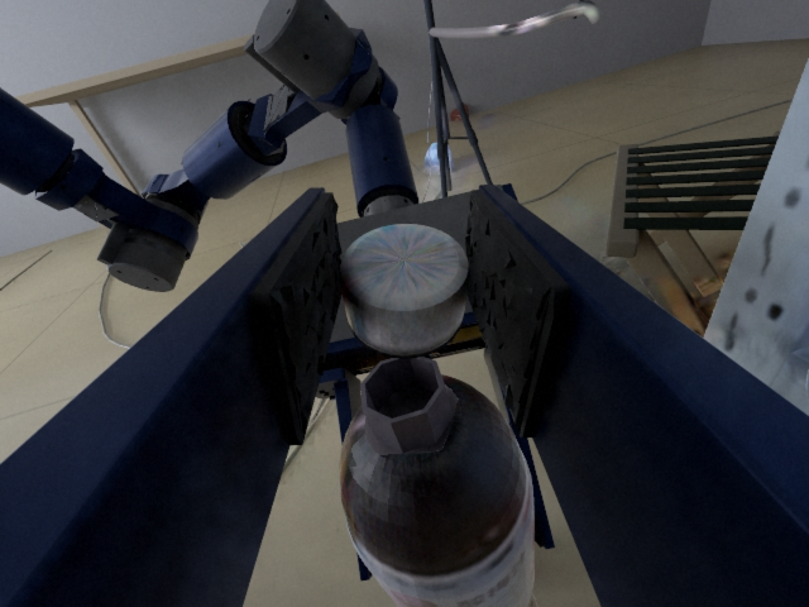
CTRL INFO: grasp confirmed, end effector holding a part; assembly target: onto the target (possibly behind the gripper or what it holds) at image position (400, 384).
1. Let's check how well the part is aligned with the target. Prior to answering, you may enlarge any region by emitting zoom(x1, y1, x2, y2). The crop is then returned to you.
zoom(270, 180, 550, 460)
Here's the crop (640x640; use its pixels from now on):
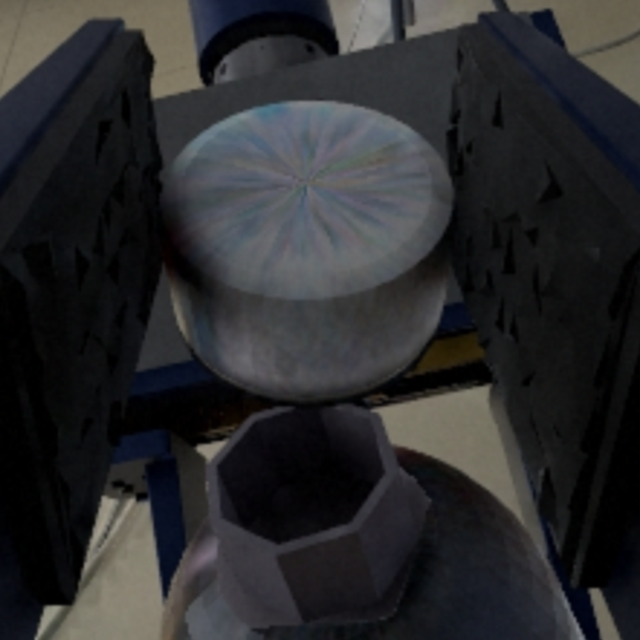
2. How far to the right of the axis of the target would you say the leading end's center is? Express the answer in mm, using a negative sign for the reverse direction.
8
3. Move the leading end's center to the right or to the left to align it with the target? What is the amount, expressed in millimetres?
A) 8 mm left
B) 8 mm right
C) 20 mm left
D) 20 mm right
A
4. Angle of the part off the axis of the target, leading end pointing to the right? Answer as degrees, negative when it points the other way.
-8
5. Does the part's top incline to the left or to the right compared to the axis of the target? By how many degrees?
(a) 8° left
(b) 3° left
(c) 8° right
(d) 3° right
c
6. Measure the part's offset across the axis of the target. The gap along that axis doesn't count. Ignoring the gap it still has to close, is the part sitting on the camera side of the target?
No
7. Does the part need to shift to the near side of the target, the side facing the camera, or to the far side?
near
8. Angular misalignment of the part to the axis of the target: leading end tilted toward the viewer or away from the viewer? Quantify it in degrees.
15° away
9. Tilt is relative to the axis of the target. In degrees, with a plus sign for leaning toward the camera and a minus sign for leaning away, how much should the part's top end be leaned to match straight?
-15°
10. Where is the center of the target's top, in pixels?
x=298, y=466
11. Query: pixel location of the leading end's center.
x=308, y=296
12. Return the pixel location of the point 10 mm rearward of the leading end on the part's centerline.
x=306, y=238
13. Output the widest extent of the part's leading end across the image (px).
265
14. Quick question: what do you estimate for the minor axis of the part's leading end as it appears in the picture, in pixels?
203
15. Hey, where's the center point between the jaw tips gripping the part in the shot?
x=303, y=141
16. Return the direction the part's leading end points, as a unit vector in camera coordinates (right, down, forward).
[0.03, 0.66, 0.75]
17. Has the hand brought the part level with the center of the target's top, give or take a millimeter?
No
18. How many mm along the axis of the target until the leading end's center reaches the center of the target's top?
22 mm
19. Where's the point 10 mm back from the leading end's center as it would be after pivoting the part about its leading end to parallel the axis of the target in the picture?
x=289, y=228
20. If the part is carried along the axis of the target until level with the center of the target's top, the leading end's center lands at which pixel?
x=344, y=422
